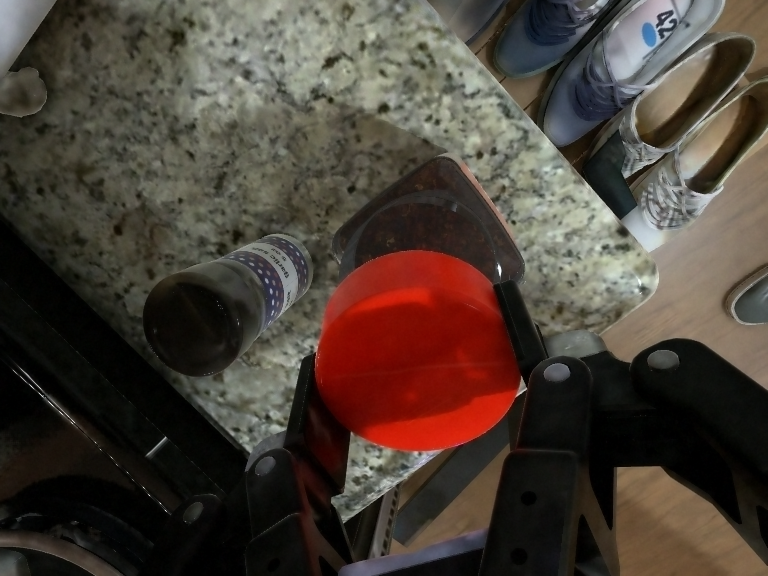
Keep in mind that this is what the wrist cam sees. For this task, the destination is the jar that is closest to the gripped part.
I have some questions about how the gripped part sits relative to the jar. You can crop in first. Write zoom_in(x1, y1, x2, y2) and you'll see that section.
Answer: zoom_in(200, 100, 650, 550)
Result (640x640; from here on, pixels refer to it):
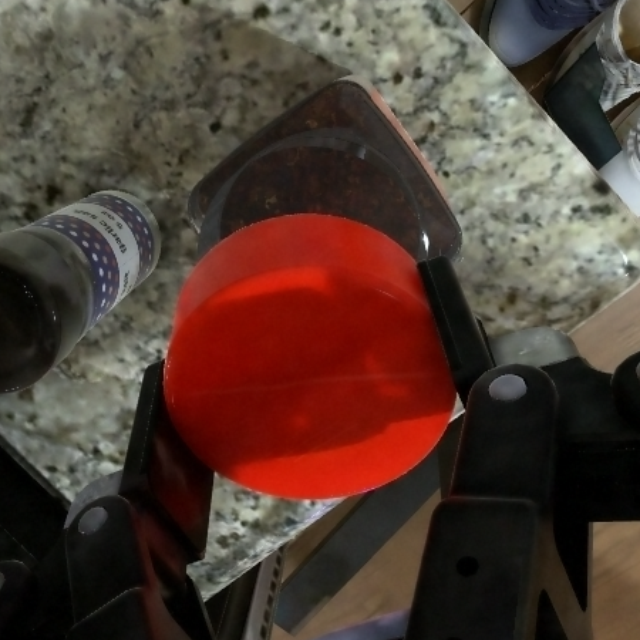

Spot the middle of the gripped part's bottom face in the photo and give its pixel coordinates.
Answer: (305, 330)

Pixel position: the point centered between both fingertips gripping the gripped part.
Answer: (309, 334)

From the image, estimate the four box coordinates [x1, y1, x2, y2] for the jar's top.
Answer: [197, 146, 426, 369]

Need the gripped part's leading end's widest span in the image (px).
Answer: 262 px

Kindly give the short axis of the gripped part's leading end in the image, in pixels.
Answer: 217 px

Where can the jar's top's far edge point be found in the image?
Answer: (277, 364)

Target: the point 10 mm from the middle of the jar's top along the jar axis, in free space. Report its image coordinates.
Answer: (304, 275)

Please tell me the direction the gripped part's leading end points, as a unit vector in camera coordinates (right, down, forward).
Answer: [0.03, -0.49, 0.87]

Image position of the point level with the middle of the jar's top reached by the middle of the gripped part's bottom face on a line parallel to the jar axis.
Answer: (309, 317)

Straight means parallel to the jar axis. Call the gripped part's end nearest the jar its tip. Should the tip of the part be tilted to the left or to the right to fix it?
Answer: The tip should be tilted to the right.

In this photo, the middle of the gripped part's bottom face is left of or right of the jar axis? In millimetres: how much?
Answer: right, 3.7 mm

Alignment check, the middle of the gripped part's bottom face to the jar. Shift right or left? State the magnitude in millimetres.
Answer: left, 3.7 mm

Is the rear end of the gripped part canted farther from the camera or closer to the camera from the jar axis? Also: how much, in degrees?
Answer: farther, 11°

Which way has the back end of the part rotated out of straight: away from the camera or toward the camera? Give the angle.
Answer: Away from the camera, 11°

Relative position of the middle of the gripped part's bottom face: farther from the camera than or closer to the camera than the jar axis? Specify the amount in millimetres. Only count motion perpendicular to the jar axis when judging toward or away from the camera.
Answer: farther, 12.2 mm

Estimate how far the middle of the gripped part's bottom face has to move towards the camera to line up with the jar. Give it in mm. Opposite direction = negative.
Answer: 12.2
